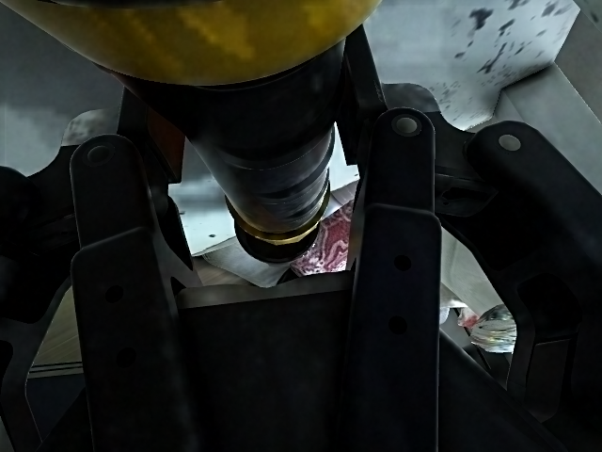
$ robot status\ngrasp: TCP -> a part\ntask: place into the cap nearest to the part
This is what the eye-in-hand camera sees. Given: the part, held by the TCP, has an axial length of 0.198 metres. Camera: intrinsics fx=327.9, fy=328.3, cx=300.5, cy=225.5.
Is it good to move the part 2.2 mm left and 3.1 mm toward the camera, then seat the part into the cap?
Not yet. Swing the part's back end 4° right and 5° away from the camera, pivoting on its leading end. Then make that move, and slide it straight in.
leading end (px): (281, 204)
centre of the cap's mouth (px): (277, 220)
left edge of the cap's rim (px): (237, 221)
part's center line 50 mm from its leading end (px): (272, 168)
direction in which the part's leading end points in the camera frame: [0.01, 0.22, 0.97]
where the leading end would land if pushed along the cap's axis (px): (281, 215)
